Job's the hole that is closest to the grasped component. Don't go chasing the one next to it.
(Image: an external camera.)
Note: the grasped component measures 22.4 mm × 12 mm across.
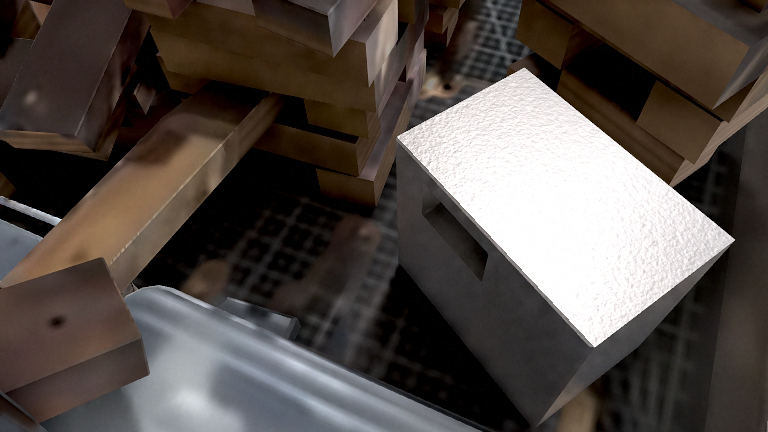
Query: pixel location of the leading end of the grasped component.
(126,313)
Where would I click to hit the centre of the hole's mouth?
(452,232)
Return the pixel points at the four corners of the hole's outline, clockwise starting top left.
(423,182), (488,253), (481,282), (421,214)
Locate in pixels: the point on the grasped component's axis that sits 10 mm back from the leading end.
(69,335)
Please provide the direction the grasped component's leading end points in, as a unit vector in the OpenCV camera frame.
[0.80, -0.30, 0.51]
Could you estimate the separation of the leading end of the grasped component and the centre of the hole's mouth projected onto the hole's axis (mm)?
68.7
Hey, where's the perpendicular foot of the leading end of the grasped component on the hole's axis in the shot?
(182,400)
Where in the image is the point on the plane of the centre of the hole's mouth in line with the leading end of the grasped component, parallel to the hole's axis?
(416,151)
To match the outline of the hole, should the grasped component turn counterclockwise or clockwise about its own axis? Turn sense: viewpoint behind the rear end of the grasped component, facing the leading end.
clockwise
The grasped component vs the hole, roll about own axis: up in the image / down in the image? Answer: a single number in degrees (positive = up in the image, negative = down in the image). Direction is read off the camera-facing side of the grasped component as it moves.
7
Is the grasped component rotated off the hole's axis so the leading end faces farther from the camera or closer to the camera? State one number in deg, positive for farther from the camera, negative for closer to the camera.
14
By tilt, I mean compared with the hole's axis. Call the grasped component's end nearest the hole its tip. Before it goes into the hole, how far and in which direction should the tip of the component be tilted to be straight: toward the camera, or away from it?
14° toward the camera
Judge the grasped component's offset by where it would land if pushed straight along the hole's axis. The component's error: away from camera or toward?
Toward the camera.
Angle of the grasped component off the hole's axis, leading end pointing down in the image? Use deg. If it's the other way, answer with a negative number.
8
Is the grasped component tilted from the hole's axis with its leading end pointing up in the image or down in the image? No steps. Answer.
down
